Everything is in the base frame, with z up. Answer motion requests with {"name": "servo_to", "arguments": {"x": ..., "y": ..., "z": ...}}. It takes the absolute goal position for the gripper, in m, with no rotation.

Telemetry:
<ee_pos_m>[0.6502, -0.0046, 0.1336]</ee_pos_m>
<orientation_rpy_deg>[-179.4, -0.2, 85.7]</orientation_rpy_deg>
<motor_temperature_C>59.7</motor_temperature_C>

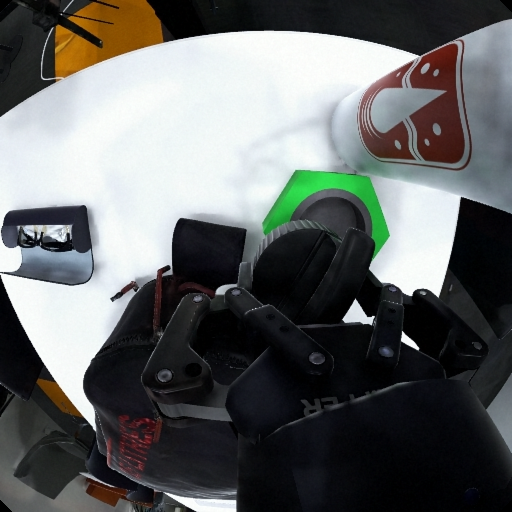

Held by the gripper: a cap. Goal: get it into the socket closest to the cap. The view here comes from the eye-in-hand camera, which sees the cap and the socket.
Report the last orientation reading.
[-179.4, -0.2, 85.7]
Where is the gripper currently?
[0.6502, -0.0046, 0.1336]
